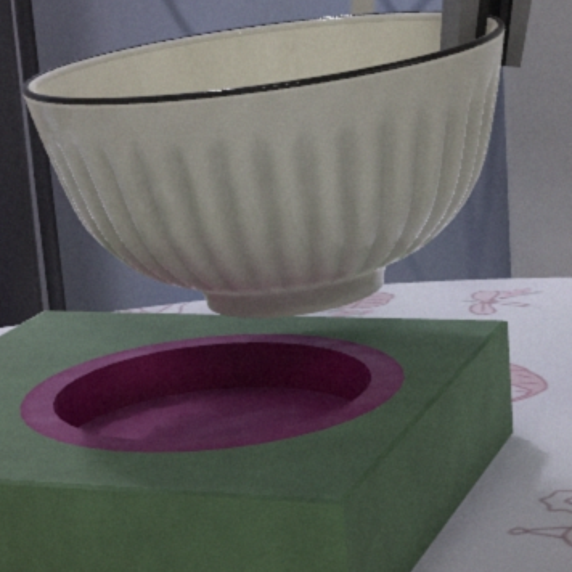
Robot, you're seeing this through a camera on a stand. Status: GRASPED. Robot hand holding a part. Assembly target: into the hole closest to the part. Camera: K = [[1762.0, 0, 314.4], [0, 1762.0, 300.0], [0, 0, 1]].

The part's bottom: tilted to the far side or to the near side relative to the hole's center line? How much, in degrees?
0.7 degrees to the far side
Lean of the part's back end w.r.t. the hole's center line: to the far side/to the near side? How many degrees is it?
0.7 degrees to the near side
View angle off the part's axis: 75.1 degrees
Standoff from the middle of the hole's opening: 16.5 mm
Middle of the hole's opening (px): [212, 387]
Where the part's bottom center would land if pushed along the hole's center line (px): [300, 352]
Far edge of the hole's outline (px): [212, 344]
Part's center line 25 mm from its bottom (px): [282, 197]
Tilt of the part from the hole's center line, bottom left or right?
Right
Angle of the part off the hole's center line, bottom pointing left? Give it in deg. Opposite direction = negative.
-3.0
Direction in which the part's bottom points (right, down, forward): [0.13, 0.96, 0.26]
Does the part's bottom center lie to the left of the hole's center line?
No
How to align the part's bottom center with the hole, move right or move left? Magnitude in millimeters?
22.9 mm left
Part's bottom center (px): [295, 291]
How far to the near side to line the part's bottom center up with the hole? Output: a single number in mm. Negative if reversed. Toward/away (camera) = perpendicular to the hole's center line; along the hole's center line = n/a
+23.6
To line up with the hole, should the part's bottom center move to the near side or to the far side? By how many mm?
23.6 mm to the near side
